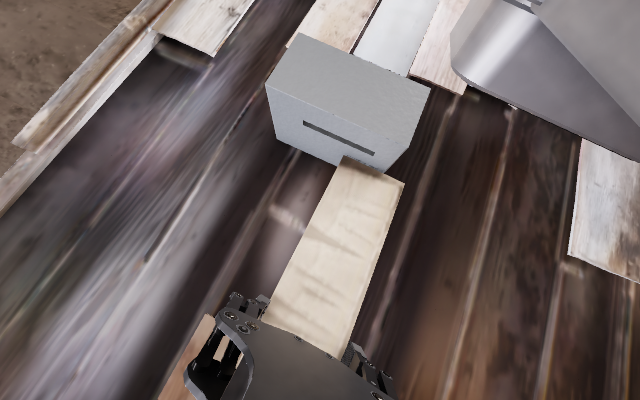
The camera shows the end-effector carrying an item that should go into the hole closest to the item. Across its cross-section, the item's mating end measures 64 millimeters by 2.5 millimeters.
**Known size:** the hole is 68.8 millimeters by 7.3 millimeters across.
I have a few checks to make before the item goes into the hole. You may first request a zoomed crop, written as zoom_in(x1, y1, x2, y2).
zoom_in(190, 60, 530, 400)
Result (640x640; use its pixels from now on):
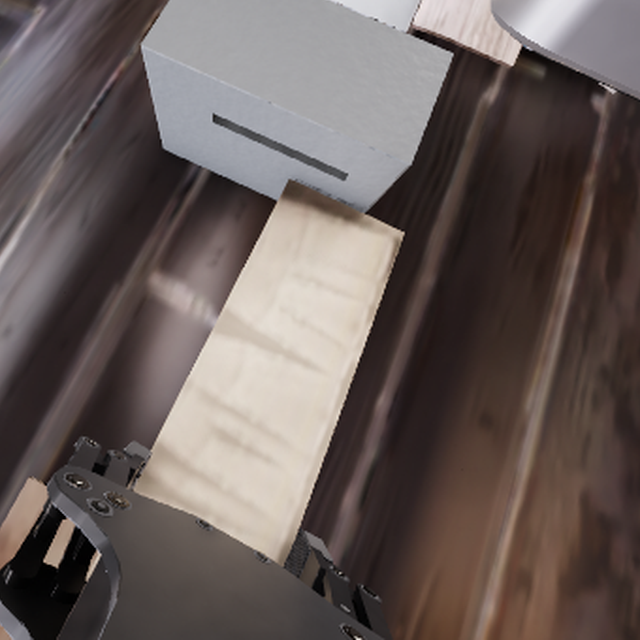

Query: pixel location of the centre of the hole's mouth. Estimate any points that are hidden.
(279, 147)

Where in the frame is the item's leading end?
(345, 206)

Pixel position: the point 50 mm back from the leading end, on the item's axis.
(309, 290)

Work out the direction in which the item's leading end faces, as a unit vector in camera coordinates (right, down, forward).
[0.42, -0.83, 0.36]

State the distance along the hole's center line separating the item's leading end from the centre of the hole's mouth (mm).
2.2 mm

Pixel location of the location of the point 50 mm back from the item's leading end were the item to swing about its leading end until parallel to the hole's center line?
(308, 293)

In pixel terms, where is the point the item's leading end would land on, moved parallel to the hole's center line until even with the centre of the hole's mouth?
(347, 202)

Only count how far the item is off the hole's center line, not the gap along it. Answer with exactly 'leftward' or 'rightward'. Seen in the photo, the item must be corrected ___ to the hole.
leftward

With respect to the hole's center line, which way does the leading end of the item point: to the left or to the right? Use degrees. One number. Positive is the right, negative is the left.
1

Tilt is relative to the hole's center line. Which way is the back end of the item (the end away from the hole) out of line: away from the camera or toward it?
Toward it

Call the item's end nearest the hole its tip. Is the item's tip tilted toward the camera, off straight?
No.

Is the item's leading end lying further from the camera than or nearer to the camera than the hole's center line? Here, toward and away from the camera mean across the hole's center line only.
Further
